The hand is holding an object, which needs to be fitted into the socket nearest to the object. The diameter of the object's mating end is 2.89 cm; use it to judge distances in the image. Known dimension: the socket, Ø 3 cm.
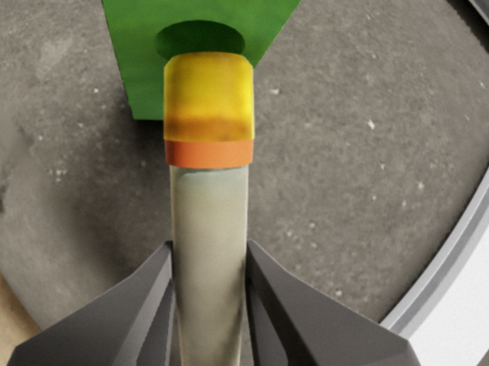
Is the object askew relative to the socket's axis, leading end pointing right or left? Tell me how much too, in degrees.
left, 1°

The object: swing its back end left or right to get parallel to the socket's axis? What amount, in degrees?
left, 1°

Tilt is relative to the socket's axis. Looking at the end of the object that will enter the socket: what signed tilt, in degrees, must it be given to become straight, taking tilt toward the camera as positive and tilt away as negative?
-18°

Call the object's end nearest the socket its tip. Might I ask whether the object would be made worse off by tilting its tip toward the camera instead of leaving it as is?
Yes
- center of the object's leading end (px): (208, 58)
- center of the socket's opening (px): (199, 46)
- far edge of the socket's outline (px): (199, 66)
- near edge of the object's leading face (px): (209, 50)
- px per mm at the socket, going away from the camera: 1.5
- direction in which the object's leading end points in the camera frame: [-0.01, -0.99, -0.16]
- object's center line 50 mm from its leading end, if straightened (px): (207, 219)
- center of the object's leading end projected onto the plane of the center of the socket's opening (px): (208, 45)
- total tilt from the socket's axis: 18°
